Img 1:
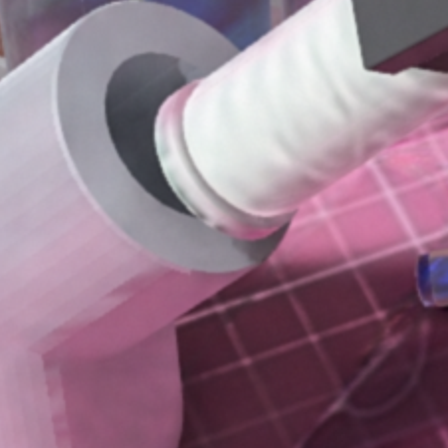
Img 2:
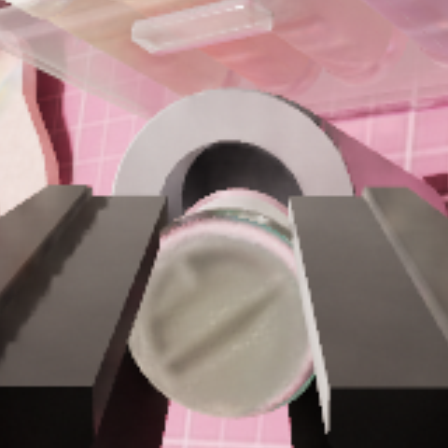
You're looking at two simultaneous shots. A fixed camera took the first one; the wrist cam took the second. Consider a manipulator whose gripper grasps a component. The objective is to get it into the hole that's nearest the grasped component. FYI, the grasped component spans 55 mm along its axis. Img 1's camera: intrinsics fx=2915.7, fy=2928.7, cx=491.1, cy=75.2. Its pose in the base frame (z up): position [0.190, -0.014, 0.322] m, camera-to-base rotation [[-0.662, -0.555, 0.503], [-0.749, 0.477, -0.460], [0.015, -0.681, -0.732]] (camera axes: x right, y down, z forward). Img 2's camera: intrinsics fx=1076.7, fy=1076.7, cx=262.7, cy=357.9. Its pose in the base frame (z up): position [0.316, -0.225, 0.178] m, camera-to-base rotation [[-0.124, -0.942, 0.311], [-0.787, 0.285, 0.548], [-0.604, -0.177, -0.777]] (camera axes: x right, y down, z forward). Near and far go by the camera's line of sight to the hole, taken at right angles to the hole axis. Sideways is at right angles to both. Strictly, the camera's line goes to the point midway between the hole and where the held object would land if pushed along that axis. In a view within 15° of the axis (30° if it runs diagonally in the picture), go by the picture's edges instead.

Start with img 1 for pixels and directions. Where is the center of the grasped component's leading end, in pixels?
[217, 167]
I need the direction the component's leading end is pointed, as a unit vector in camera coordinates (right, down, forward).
[-0.68, 0.48, 0.55]
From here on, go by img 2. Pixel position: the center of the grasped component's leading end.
[241, 258]
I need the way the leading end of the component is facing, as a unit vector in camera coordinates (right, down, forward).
[0.01, -0.16, 0.99]
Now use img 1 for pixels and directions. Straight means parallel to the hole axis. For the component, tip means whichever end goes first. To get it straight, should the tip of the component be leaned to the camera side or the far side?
Lean it 4.5° to the far side.
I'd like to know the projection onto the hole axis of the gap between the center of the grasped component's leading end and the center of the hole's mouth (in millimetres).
3.2
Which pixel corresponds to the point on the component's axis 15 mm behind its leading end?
[299, 106]
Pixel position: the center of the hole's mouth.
[180, 134]
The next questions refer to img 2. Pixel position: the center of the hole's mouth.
[232, 216]
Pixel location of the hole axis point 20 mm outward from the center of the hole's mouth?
[217, 231]
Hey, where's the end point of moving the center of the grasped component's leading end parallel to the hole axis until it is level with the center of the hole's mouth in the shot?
[243, 255]
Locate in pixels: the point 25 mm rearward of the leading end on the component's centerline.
[234, 273]
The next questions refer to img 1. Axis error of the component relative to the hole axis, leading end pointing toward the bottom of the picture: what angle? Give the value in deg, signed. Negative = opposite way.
1.8
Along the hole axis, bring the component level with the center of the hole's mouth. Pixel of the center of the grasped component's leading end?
[201, 178]
